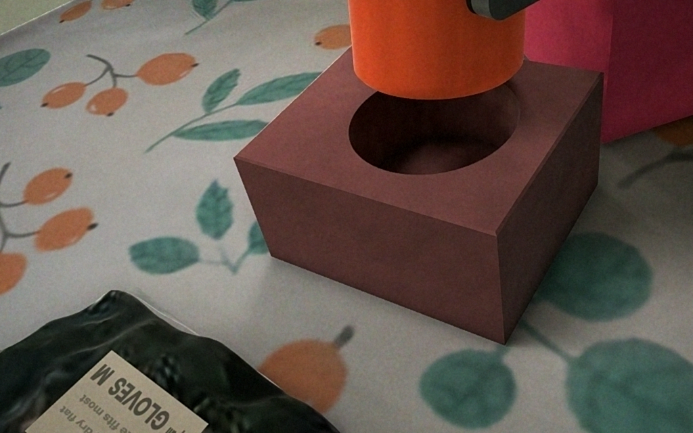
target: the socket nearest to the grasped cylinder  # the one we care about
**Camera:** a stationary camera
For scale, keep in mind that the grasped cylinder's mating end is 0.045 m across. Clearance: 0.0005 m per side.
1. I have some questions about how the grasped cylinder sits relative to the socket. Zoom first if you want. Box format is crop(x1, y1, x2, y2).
crop(270, 0, 630, 360)
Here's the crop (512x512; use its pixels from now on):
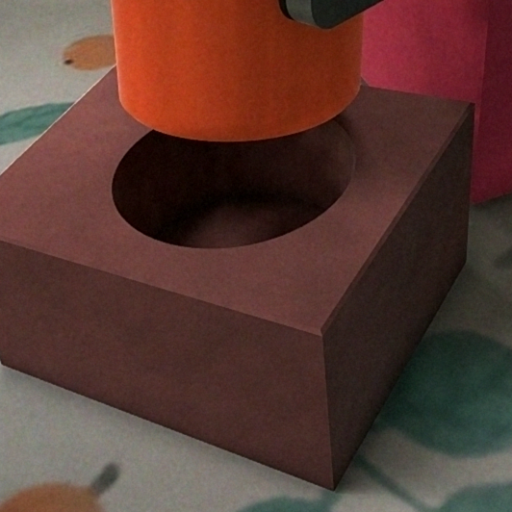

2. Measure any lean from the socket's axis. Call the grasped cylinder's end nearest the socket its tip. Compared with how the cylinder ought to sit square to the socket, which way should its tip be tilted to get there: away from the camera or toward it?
Away from the camera

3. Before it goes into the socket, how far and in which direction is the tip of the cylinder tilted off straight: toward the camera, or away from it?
8° toward the camera

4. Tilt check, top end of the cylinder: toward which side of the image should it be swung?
Left

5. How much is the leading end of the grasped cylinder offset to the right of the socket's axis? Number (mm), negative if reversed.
+3

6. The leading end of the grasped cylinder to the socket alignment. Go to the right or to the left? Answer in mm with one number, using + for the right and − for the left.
-3

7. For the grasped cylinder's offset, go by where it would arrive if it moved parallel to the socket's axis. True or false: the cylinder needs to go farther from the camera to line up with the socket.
False

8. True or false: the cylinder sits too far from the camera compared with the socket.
True
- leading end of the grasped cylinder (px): [238, 90]
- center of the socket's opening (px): [230, 168]
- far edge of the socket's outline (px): [222, 102]
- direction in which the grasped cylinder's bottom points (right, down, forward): [0.08, 0.82, 0.57]
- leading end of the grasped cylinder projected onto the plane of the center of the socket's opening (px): [244, 136]
